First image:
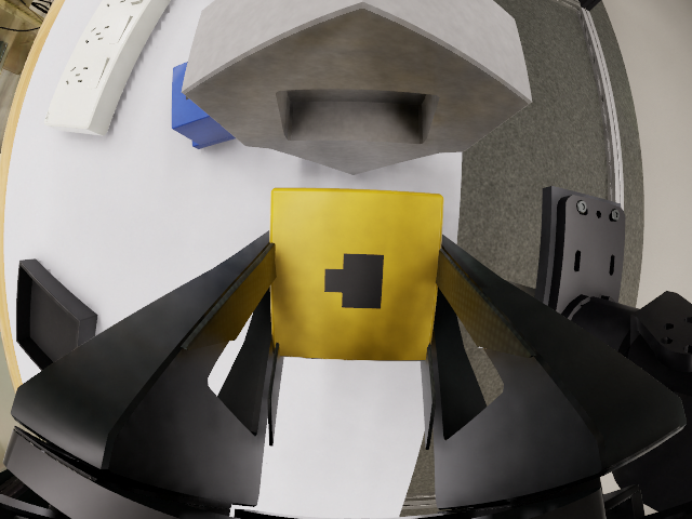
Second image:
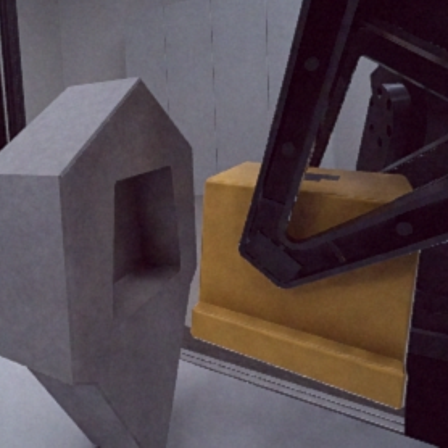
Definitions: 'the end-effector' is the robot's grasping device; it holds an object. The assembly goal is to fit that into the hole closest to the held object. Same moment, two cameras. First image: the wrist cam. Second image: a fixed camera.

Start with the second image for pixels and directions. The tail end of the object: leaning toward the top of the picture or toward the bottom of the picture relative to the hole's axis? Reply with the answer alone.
Down
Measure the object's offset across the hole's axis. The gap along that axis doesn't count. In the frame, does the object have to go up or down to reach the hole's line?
It has to go down in the frame.
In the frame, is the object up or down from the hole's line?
It's up from the line in the frame.
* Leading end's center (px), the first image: (356, 193)
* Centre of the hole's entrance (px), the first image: (356, 120)
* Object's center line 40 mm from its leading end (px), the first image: (351, 315)
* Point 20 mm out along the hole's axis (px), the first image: (355, 177)
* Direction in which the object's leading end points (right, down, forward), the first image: [0.03, -0.99, -0.16]
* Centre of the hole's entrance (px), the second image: (149, 234)
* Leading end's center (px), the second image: (222, 235)
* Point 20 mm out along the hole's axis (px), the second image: (204, 240)
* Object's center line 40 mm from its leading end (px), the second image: (376, 265)
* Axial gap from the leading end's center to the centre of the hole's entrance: 25.7 mm
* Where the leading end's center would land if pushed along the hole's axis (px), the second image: (149, 228)
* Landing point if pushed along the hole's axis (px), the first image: (357, 117)
